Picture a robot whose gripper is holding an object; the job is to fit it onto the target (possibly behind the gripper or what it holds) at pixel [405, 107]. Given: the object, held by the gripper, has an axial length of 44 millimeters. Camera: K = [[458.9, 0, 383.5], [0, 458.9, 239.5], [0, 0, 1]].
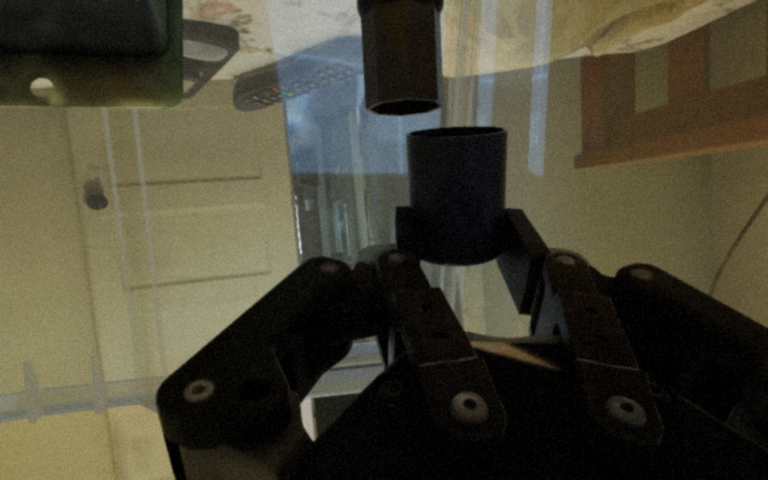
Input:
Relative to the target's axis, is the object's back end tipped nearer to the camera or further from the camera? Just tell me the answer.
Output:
further
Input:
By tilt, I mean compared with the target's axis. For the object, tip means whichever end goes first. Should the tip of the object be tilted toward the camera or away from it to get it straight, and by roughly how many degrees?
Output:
Away from the camera, 14°
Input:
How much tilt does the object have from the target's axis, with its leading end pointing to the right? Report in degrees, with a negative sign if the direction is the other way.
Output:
+1
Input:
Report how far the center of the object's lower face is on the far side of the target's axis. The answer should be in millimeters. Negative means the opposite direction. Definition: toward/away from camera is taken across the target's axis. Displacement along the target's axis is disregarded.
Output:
-11
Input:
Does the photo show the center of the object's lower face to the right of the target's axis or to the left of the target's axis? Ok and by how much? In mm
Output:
right, 18 mm
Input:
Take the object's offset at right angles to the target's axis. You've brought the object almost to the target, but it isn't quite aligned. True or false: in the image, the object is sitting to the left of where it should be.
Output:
False
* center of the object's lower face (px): x=455, y=131
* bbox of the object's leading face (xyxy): [405, 126, 507, 137]
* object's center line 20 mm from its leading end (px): x=456, y=188
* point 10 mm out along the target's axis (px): x=406, y=135
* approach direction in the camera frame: [-0.05, -1.00, -0.07]
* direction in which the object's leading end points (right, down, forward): [-0.06, -0.95, -0.32]
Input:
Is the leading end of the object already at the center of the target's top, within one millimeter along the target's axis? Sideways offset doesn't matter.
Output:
no
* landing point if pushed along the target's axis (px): x=454, y=97
